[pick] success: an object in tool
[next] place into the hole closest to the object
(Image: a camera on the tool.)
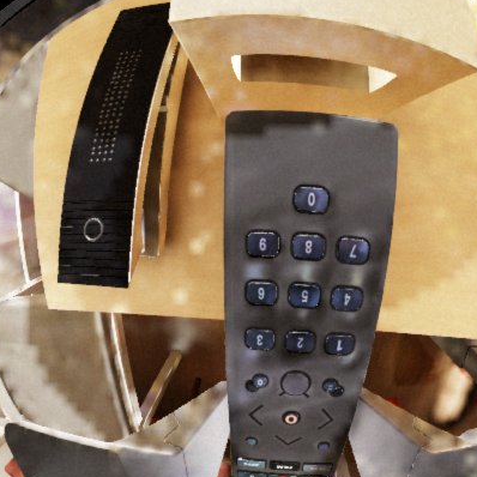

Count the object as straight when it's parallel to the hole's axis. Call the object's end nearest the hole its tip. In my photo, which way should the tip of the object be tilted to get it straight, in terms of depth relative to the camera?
Toward the camera
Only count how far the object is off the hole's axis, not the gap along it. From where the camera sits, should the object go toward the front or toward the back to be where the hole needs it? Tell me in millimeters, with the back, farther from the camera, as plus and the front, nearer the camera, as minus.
+9.2 mm
